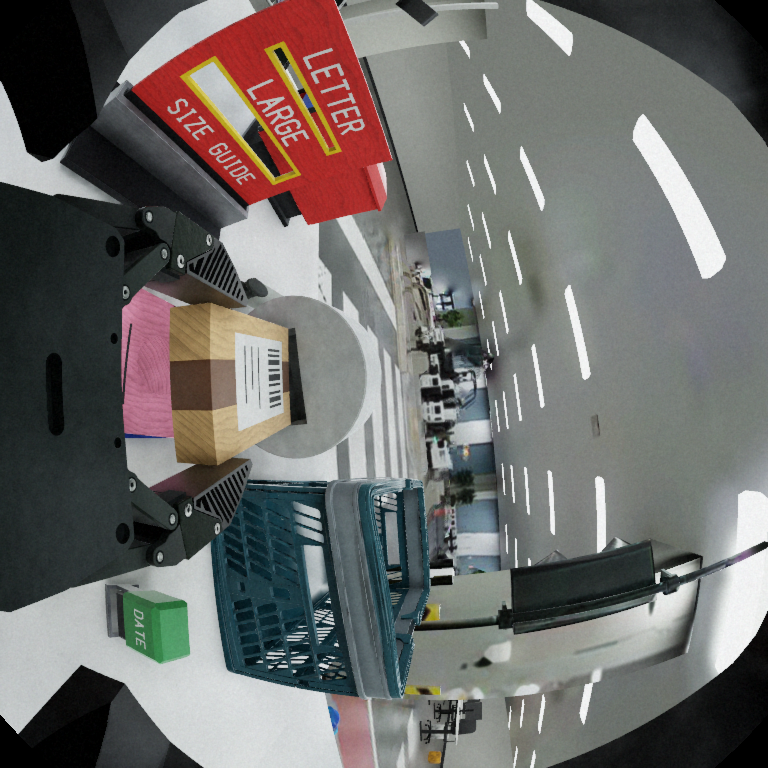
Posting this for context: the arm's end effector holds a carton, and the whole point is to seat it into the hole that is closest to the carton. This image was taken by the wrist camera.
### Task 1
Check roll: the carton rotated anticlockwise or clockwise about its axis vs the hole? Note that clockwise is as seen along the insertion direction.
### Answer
clockwise
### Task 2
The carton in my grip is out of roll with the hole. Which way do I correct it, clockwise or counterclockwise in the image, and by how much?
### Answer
Counterclockwise, by 6.3°.
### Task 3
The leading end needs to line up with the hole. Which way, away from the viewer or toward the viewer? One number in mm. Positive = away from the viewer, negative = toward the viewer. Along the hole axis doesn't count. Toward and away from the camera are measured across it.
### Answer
-10
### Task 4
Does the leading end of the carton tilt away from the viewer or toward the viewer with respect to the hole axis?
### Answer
away
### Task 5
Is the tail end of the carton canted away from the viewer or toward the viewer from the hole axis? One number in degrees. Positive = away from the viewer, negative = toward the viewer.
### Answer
-9.8
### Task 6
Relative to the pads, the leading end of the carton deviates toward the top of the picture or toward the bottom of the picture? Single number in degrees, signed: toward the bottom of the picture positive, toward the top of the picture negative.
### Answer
-1.8
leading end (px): [274, 376]
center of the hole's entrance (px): [286, 377]
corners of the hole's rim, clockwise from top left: [268, 333], [295, 327], [307, 424], [279, 426]
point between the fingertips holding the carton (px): [239, 383]
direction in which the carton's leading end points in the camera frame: [0.03, -0.05, 1.00]
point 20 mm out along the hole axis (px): [275, 378]
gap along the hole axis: 5 mm
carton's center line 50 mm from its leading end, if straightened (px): [242, 379]
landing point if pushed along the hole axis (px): [277, 376]
